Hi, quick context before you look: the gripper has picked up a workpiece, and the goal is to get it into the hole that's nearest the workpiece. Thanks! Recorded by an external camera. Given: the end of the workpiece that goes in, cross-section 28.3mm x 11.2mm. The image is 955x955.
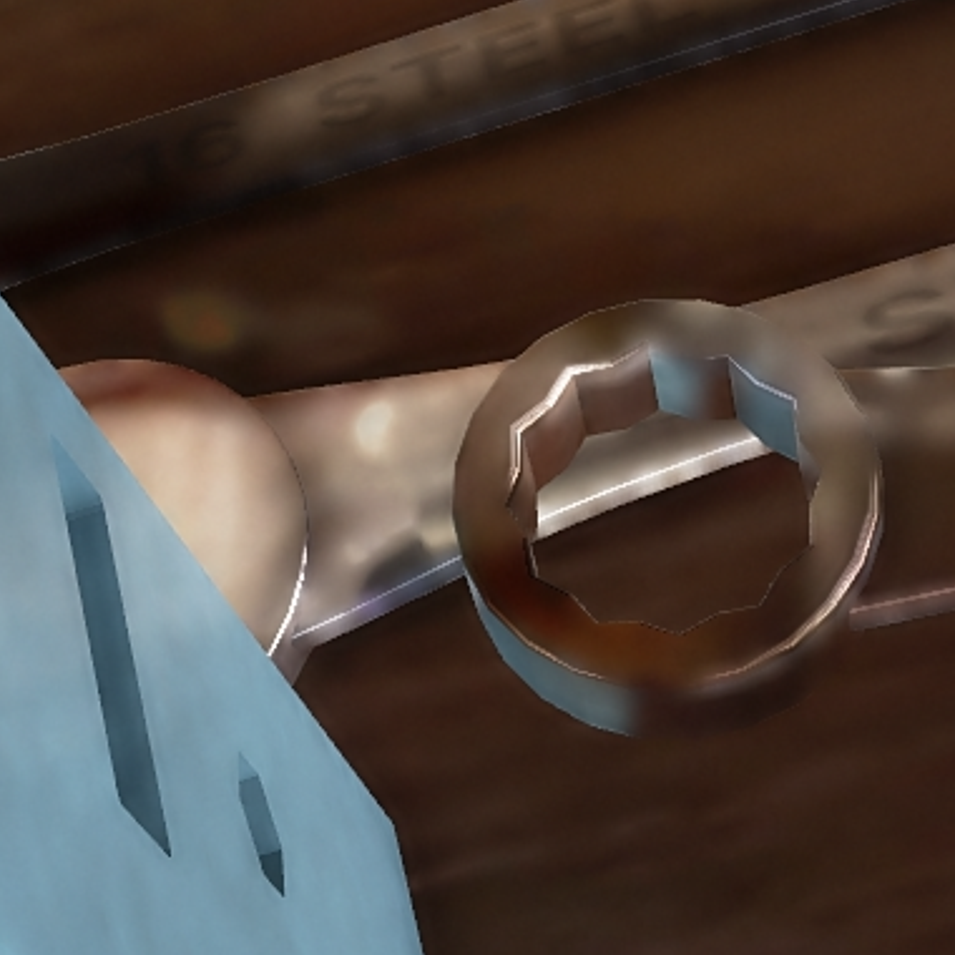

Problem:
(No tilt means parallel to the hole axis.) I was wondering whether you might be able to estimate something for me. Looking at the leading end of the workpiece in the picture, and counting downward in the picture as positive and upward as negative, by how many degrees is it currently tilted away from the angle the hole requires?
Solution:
-10.3°
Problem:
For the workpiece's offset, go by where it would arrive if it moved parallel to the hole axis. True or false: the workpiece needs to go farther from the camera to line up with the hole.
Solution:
True
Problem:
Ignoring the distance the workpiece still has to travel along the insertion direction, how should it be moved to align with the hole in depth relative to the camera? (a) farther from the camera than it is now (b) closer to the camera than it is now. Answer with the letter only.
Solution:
a
